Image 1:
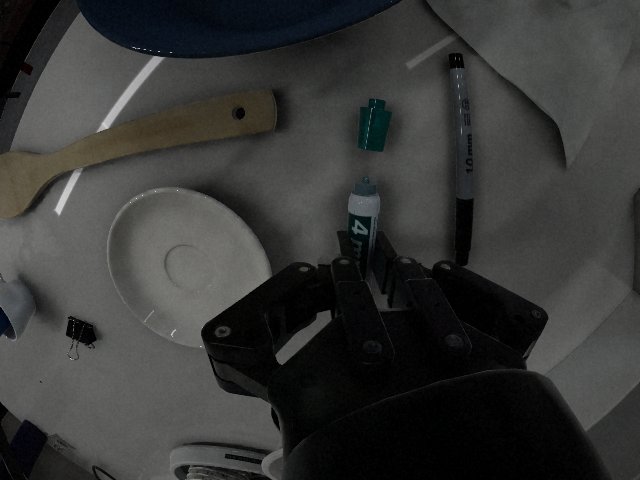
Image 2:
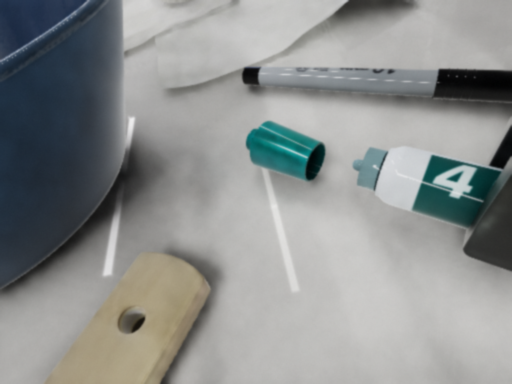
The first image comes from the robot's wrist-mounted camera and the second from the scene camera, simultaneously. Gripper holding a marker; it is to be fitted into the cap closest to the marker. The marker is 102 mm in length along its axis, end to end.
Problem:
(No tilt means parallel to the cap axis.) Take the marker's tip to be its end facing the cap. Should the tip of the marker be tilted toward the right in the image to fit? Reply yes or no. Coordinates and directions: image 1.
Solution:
yes

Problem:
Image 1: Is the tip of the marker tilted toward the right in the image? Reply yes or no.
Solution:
no

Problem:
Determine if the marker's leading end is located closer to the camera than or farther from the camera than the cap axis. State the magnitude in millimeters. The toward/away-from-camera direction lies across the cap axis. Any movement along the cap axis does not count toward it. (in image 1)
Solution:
7 mm closer

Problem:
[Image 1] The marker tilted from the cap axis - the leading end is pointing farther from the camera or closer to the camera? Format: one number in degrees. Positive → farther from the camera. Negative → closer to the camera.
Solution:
-2

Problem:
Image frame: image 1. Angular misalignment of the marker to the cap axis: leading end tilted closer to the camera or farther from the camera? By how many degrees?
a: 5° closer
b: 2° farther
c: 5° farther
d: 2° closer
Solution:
d
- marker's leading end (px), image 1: (366, 176)
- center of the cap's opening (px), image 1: (370, 149)
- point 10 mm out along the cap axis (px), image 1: (367, 167)
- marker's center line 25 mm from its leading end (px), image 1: (363, 219)
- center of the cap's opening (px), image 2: (315, 162)
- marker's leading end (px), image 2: (352, 163)
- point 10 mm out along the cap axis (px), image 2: (341, 172)
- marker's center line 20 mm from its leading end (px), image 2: (421, 182)
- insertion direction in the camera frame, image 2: [-0.79, -0.37, 0.50]
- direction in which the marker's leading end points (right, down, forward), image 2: [-0.85, -0.31, 0.43]
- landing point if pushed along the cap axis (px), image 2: (313, 149)
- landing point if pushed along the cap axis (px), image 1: (370, 150)
